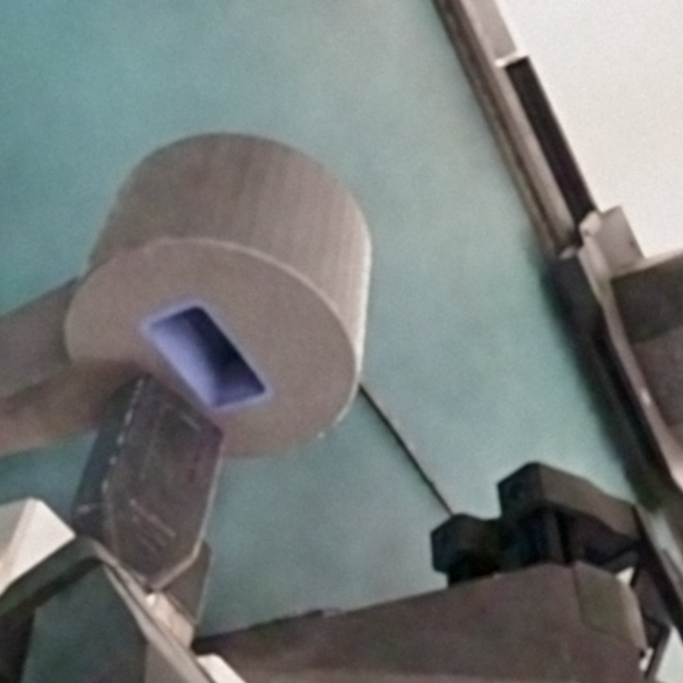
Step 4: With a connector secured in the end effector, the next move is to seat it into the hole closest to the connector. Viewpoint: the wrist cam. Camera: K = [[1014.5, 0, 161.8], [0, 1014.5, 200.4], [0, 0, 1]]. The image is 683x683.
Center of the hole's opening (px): (206, 359)
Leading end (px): (169, 412)
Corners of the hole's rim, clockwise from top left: (141, 326), (200, 303), (270, 391), (212, 410)
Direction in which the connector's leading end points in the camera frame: [0.23, -0.57, 0.78]
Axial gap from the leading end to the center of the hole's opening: 2 mm
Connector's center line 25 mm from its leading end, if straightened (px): (130, 549)
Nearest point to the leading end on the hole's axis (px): (204, 369)

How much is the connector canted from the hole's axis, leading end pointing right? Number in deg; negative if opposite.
1

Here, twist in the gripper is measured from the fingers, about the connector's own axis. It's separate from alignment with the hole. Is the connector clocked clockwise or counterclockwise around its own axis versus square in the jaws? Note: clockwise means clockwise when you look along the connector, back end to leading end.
Counterclockwise

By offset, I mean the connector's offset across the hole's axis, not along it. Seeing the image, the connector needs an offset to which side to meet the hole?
The right

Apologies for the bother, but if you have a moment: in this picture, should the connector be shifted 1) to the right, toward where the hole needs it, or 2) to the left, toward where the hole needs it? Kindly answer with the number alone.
1

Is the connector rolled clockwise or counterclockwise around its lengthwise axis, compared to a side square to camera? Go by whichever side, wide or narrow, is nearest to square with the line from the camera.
Clockwise

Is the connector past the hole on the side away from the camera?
Yes

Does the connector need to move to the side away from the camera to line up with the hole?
No

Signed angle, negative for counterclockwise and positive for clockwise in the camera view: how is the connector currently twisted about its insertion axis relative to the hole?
-13°

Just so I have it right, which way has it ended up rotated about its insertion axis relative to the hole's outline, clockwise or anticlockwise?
Anticlockwise
